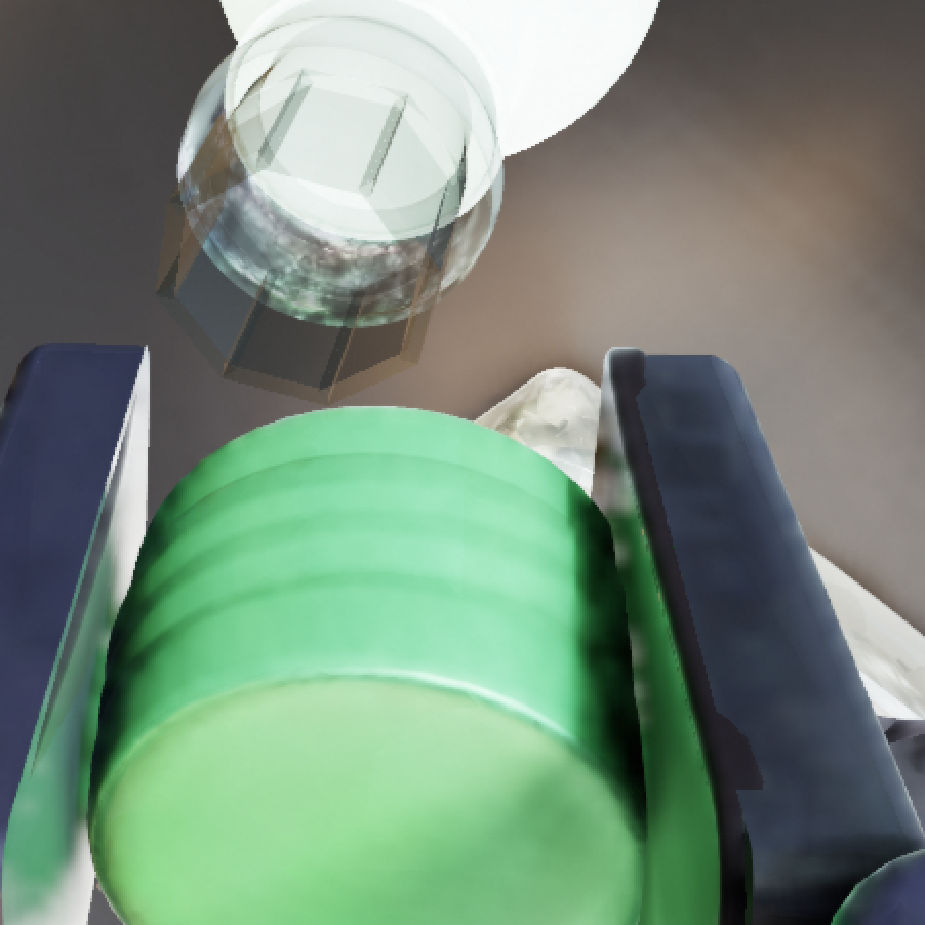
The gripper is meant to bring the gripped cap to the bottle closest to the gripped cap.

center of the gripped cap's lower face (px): [384, 589]
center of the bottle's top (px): [294, 284]
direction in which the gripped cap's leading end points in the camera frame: [0.06, -0.50, 0.86]
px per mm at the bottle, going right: 14.1
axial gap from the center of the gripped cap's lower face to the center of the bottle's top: 31.7 mm
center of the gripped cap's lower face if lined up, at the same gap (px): [165, 592]
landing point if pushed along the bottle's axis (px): [464, 273]
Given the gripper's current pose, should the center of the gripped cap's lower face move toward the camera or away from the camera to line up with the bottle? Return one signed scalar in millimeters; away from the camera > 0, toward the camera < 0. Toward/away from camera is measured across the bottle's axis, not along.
+5.4
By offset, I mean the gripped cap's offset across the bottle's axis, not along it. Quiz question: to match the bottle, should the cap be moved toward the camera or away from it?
Away from it
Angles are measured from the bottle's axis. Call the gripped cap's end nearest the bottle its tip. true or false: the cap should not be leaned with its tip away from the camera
true
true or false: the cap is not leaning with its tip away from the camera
false
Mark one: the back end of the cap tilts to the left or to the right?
right
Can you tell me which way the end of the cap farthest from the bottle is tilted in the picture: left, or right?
Right
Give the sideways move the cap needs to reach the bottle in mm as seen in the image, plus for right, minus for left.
-11.0 mm
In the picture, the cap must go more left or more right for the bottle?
More left
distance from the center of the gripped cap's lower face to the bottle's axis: 12.3 mm
